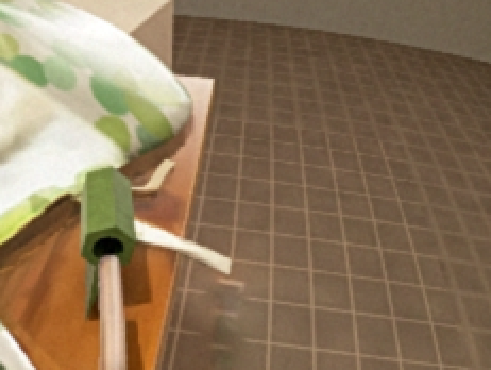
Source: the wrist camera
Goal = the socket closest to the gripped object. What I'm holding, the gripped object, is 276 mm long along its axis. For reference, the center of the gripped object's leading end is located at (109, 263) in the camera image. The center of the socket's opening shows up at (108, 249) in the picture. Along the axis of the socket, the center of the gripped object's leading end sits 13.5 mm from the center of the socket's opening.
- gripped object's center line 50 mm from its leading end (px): (111, 339)
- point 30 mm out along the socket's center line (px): (110, 294)
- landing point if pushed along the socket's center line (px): (108, 244)
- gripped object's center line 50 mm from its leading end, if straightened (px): (113, 350)
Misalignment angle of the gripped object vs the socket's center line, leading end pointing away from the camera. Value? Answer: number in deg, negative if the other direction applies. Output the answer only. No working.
6.4
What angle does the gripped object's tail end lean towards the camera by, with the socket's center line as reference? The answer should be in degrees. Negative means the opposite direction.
6.4
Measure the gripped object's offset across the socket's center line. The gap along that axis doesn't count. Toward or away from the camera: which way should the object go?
Away from the camera
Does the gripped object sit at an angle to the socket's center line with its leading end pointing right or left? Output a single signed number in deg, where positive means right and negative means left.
0.4
